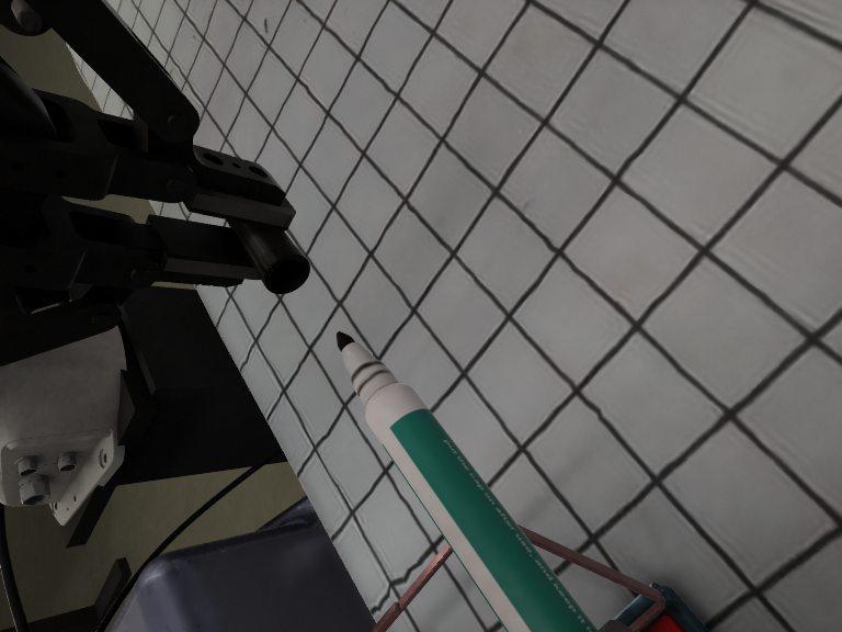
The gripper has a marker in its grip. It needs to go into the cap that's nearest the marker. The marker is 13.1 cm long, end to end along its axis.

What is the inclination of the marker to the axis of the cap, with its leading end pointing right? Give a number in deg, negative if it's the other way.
0
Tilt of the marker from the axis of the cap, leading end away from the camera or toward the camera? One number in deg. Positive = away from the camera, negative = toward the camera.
0
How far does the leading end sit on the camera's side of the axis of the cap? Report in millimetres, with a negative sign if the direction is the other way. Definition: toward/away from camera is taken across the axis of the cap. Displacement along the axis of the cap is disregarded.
-6.8
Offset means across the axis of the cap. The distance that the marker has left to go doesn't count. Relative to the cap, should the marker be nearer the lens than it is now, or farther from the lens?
Nearer
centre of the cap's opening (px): (288, 275)
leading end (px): (338, 333)
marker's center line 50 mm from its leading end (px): (425, 454)
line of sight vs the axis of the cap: 46°
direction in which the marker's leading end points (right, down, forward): [-0.54, -0.64, 0.55]
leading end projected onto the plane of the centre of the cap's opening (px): (303, 283)
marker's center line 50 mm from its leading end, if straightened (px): (424, 455)
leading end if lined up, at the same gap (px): (323, 326)
